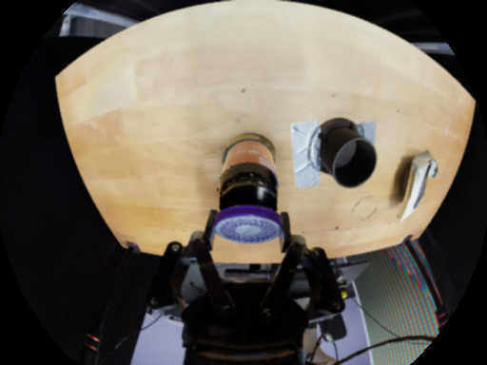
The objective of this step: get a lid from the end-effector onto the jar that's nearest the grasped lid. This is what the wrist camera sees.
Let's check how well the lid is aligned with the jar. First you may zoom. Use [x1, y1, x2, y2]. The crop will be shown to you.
[180, 150, 300, 270]
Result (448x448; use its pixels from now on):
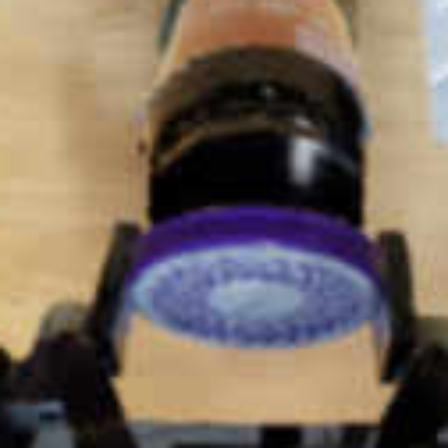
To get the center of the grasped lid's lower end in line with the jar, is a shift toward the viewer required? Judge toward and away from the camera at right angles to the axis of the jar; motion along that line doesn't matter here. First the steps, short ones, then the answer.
Leading end at [256, 273], jar at [255, 219]
Gap along the axis ≈ 15.6 mm
Pushed straight on, it lands at [257, 232]
Its miss has a component of 12.7 px away from the viewer
Scale that way ≈ 2.68 px/mm
Offset = 12.7 / 2.68 = 4.7 mm
So: yes
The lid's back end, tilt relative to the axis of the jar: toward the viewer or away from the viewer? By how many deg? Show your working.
If it were straight, the lid would be seen about 47° from end-on
It's seen about 63° from end-on
Its back end leans 63 - 47 = 16° away from the viewer, so its leading end points toward the viewer
So: 16° away
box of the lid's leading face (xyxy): [127, 203, 385, 322]
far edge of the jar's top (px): [253, 292]
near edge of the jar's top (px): [258, 127]
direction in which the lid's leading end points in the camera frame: [0.04, -0.76, 0.65]
